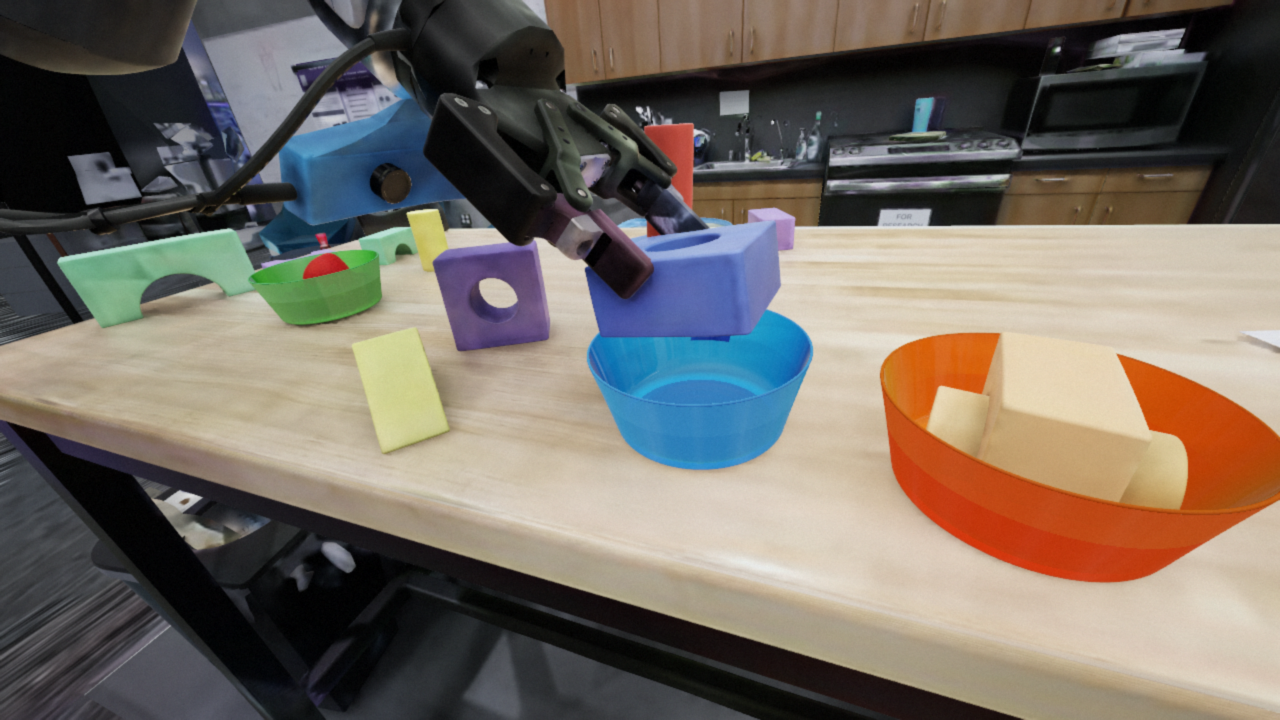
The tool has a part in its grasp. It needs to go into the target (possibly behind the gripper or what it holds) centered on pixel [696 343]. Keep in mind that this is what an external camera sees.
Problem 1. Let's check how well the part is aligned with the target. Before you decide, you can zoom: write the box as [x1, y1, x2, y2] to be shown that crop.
[410, 150, 830, 570]
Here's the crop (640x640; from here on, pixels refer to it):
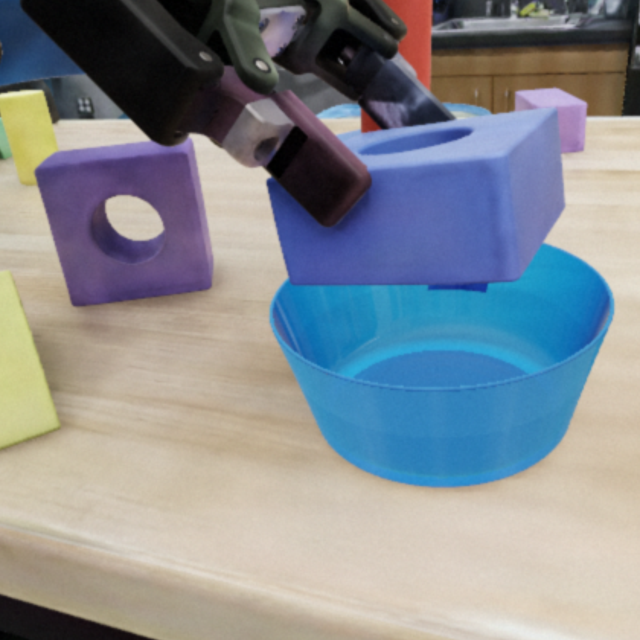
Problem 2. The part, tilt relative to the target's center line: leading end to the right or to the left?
right
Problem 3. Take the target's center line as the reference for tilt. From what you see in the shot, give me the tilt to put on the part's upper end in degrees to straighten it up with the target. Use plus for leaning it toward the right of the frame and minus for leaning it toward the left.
7°
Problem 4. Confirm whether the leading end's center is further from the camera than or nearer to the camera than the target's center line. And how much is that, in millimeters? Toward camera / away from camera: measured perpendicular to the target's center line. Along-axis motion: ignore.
further, 5.5 mm
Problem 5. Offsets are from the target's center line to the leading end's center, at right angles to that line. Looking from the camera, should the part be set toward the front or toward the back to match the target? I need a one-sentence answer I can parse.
It should be set toward the front.
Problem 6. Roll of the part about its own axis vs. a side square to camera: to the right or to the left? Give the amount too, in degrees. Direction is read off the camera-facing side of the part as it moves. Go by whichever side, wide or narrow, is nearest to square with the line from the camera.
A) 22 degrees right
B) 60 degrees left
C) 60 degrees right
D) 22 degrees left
D
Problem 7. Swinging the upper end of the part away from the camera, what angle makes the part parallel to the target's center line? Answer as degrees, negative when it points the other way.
-5
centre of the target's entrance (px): (436, 295)
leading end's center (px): (435, 246)
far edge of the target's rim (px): (434, 234)
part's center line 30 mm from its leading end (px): (421, 162)
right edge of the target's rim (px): (606, 290)
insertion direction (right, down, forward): [0.08, 0.88, 0.47]
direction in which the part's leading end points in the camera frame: [0.19, 0.91, 0.37]
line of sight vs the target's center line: 64 degrees
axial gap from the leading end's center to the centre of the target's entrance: 16.3 mm
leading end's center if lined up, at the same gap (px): (435, 252)
